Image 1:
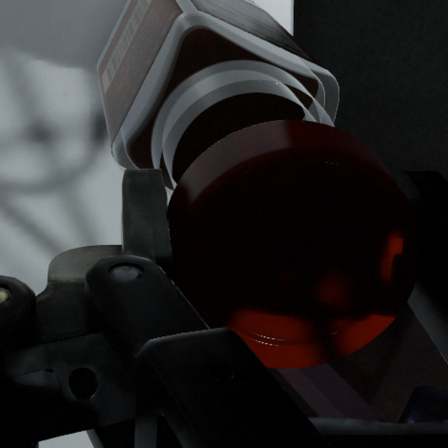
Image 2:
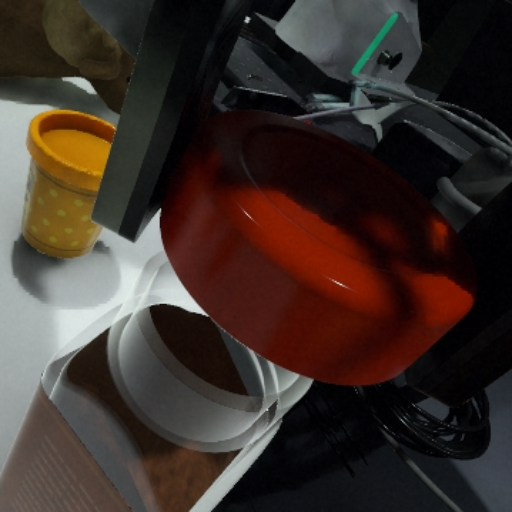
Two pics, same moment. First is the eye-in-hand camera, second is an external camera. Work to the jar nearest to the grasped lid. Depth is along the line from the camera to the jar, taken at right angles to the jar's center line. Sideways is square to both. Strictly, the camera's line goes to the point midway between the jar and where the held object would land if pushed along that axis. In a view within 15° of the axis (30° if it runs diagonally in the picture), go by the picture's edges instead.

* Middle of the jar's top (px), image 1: (250, 168)
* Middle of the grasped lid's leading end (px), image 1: (281, 229)
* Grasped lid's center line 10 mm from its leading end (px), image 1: (292, 256)
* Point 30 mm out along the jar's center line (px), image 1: (286, 234)
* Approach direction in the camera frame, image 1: [-0.06, -0.34, 0.94]
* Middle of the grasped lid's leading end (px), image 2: (293, 257)
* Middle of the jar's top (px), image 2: (231, 315)
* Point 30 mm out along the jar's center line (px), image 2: (319, 194)
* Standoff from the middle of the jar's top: 20.2 mm
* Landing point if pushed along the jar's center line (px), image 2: (234, 333)
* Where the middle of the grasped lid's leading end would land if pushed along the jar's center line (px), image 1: (257, 186)

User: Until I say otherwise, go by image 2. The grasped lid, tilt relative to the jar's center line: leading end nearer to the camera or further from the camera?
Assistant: Further

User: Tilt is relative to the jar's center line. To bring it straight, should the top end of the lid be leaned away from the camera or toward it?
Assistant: Lean it 2 degrees away from the camera.

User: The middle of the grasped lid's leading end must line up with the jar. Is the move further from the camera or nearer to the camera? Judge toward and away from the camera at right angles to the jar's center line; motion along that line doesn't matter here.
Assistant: Further

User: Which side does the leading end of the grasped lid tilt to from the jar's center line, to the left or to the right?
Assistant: Right

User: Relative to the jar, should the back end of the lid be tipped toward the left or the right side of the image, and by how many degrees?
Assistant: Toward the right side, 2 degrees

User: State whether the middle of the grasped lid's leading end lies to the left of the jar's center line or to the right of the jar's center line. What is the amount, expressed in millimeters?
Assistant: 2.6 mm right

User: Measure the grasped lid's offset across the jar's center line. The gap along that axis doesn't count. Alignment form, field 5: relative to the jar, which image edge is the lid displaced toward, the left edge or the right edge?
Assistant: Right edge

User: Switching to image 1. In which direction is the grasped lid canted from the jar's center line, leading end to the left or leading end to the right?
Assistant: Right

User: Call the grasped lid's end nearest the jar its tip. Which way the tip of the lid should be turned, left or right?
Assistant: It should be turned to the left.

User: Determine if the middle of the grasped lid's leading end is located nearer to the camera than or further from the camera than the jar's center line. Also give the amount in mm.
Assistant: 4.3 mm further

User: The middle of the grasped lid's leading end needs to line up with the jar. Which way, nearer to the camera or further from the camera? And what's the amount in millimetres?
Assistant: 4.3 mm nearer
